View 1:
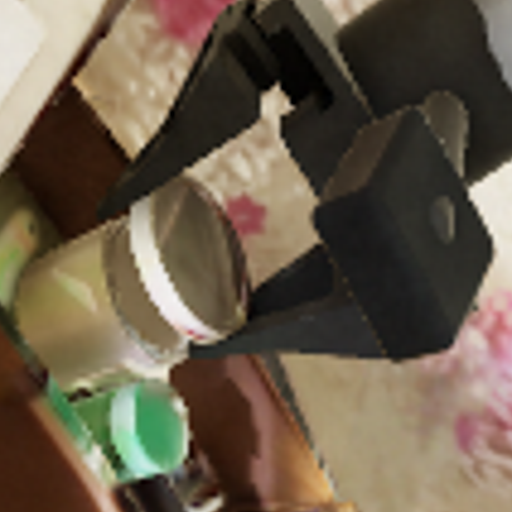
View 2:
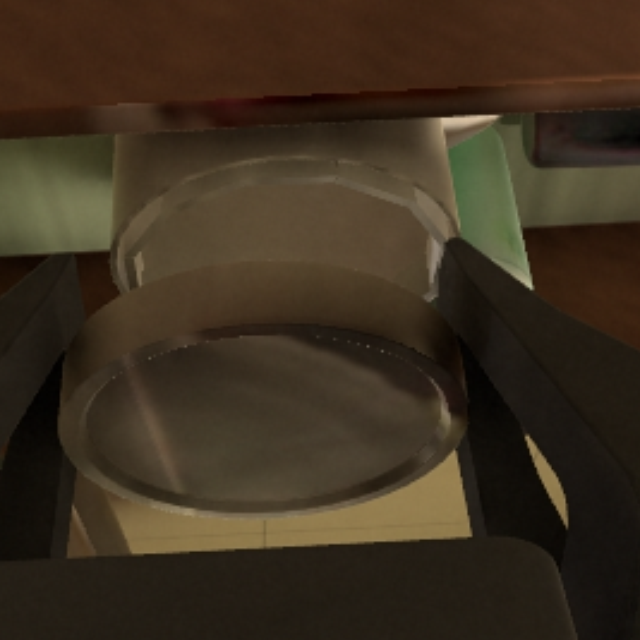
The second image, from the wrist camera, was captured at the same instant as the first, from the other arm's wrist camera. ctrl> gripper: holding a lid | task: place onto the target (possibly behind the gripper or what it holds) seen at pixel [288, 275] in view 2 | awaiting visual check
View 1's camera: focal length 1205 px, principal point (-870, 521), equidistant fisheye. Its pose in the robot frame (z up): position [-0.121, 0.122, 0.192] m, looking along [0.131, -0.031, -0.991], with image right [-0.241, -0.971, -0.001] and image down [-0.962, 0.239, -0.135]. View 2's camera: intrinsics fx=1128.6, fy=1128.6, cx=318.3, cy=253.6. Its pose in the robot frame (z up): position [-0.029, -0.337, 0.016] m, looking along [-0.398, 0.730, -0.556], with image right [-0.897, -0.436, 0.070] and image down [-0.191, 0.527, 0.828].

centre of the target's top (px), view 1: (156, 286)
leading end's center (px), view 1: (182, 260)
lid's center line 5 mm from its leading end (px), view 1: (193, 255)
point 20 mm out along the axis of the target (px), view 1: (198, 268)
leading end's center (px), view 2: (264, 376)
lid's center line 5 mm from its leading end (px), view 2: (265, 408)
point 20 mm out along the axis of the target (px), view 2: (296, 401)
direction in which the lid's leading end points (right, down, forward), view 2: [-0.06, -0.80, 0.60]
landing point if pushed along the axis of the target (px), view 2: (259, 276)
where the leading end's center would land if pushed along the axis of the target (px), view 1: (149, 275)

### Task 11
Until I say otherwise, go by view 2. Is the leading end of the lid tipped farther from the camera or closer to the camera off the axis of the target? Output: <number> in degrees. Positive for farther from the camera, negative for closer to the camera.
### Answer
3

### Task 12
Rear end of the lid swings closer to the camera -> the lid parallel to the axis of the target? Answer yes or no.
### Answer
no

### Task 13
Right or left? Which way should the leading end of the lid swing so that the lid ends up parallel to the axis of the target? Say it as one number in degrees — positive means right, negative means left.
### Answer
0

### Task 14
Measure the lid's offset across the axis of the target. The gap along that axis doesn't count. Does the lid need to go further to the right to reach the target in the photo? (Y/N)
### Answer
Y

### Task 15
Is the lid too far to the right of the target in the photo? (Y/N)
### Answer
N

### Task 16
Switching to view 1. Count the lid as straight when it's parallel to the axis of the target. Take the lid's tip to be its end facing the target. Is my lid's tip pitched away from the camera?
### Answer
No.

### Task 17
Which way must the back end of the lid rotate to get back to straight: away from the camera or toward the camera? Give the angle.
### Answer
Toward the camera, 3°
